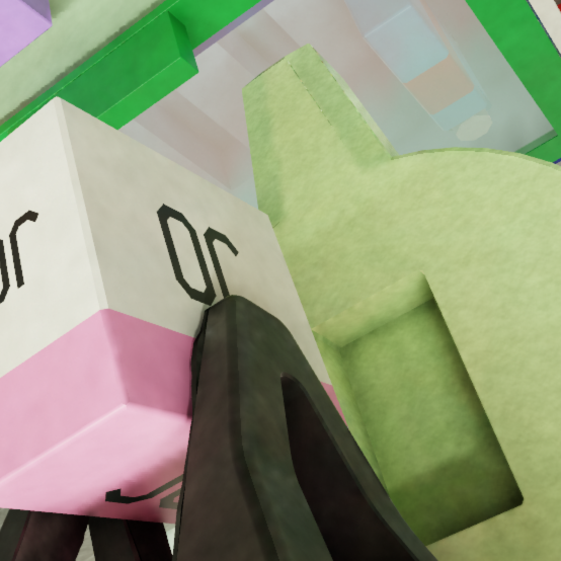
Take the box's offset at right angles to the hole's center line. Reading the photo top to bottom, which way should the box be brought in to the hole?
Toward the top
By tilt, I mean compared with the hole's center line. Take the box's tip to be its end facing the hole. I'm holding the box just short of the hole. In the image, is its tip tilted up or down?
Up
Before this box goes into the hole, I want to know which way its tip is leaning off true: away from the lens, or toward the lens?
Away from the lens
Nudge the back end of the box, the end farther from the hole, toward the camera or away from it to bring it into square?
Away from it
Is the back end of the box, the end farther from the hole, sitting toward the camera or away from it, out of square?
Toward the camera
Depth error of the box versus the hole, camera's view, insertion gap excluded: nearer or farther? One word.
farther
